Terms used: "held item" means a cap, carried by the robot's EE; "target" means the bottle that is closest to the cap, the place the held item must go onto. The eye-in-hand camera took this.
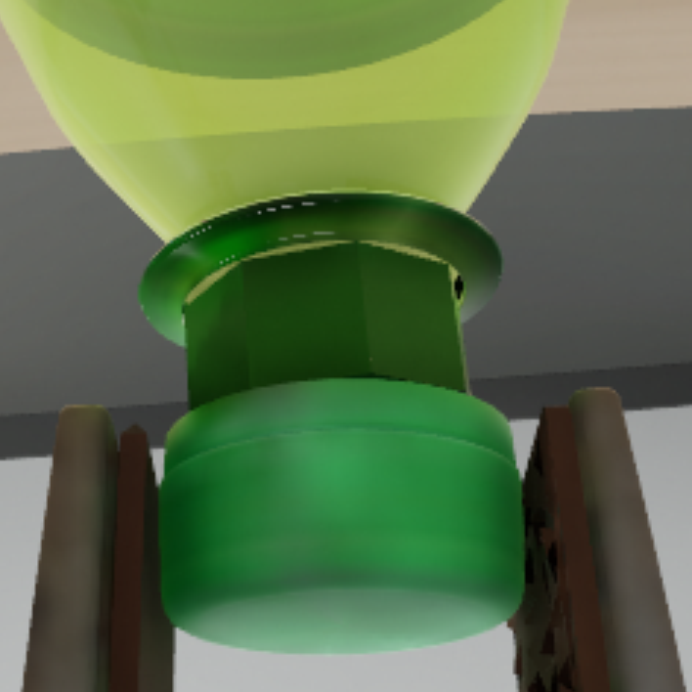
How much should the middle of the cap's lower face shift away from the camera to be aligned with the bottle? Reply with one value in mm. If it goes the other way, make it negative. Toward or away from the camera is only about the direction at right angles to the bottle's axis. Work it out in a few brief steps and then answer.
Leading end at (338, 445), bottle at (336, 431)
Gap along the axis ≈ 1.4 mm
Pushed straight on, it lands at (337, 429)
Its miss has a component of 2.0 px towards the camera
Scale that way ≈ 4.13 px/mm
Offset = 2.0 / 4.13 = 0.5 mm
Answer: 0.5

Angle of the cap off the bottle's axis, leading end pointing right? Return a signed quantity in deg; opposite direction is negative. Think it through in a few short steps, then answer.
Leading end at (338, 445)
10 mm back along its center line: (342, 560)
If it were straight, that would be at (349, 560)
The difference has a component of 7.5 px left
At about 12.28 px/mm, that's 7.5 / 12.28 = 0.6 mm
Its rear end leans asin(0.6 / 10) = 3° that way, so its leading end points right
Answer: 3

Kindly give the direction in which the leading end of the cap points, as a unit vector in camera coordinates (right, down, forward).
[-0.01, -0.92, 0.39]
